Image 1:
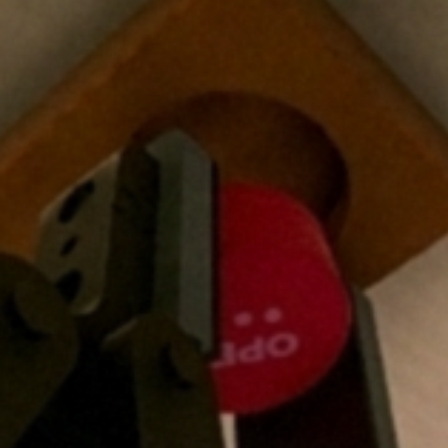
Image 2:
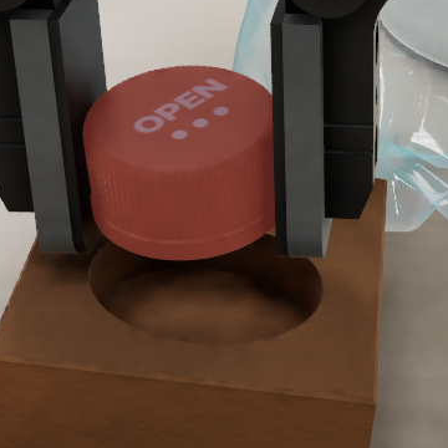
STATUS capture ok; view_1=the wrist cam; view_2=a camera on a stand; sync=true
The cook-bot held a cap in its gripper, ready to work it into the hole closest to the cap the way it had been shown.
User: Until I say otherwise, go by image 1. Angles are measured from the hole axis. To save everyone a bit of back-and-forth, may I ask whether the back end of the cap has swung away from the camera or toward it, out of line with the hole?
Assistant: Toward

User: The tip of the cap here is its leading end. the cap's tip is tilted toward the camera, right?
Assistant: no

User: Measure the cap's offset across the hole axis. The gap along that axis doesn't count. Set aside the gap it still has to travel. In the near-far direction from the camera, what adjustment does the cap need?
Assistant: Move it nearer the camera.

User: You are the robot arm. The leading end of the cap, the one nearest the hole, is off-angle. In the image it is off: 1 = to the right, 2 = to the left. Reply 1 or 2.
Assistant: 2

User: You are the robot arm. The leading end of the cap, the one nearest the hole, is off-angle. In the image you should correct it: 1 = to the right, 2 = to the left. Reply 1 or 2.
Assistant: 1

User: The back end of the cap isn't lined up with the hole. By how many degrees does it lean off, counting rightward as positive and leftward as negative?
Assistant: +13°
